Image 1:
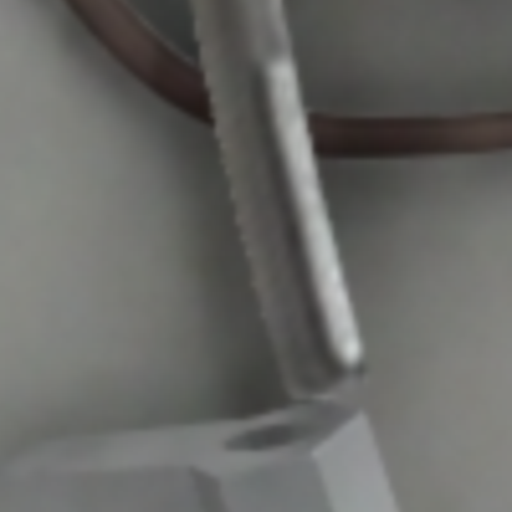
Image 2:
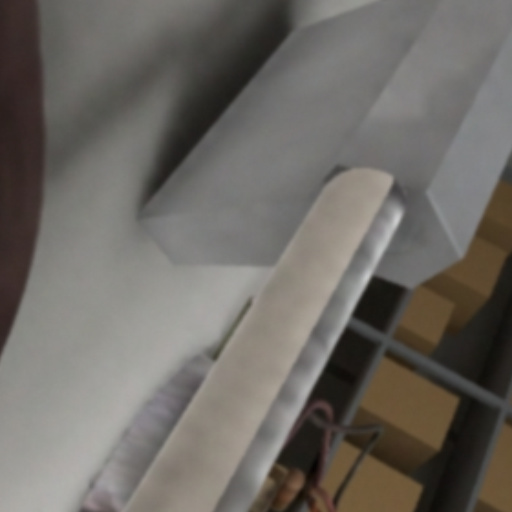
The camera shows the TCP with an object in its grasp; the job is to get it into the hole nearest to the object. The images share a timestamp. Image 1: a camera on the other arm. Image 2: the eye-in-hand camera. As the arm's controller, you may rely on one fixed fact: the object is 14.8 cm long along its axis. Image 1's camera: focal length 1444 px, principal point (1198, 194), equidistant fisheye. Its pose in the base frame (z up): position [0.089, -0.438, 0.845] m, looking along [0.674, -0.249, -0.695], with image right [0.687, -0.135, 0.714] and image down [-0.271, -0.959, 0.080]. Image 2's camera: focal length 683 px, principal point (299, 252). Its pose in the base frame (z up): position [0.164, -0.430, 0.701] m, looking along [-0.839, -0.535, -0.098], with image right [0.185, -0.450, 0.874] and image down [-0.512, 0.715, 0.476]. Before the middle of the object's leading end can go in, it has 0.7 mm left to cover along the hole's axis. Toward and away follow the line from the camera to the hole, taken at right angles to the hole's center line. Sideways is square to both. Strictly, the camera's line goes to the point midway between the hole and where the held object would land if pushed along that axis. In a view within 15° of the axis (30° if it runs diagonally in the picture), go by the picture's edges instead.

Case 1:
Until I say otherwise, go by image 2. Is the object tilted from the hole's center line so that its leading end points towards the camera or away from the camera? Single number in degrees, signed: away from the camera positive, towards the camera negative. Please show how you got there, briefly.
Leading end at (368, 183)
30 mm back along its center line: (227, 427)
If it were straight, that would be at (223, 426)
The difference has a component of 1.2 px towards the camera
At about 3.73 px/mm, that's 1.2 / 3.73 = 0.3 mm
Its rear end leans asin(0.3 / 30) = 1° that way, so its leading end points away from the camera
Answer: 1
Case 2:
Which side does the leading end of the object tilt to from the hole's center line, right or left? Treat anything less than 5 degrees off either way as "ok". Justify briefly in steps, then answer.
Leading end at (368, 183)
30 mm back along its center line: (227, 427)
If it were straight, that would be at (223, 426)
The difference has a component of 4.6 px right
At about 12.26 px/mm, that's 4.6 / 12.26 = 0.4 mm
Its rear end leans asin(0.4 / 30) = 1° that way, so its leading end points left
Answer: ok
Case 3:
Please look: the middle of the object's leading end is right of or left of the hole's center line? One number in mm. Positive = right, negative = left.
-3.4
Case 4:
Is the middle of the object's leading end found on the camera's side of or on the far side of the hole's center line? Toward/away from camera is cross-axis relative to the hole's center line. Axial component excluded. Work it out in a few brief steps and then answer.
Image 2: leading end at (368, 183), hole at (376, 230)
Image 1: leading end at (330, 398), hole at (271, 436)
Let g be the gap along the axis, d the offset away from image 2's camera, and s the offset to the right in image 2
s ≈ -3.4 mm
In image 2 it looks -3.9 mm out along the axis: 0.8 g + 0.6 d + 0.02 s = -3.9
In image 1 it looks 7.2 mm across the axis (right is positive): -1.0 d + 0.04 s = 7.2
Solving: g = 0.7 mm, d = -7.3 mm
Answer: camera's side
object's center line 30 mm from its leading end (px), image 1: (255, 107)
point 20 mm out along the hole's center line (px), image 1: (213, 239)
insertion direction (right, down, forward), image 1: [0.13, 0.96, 0.25]
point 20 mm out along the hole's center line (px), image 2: (298, 372)
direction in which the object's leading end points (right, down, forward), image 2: [0.44, -0.72, 0.54]
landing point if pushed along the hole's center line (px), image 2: (371, 179)
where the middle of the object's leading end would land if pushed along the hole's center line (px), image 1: (332, 405)
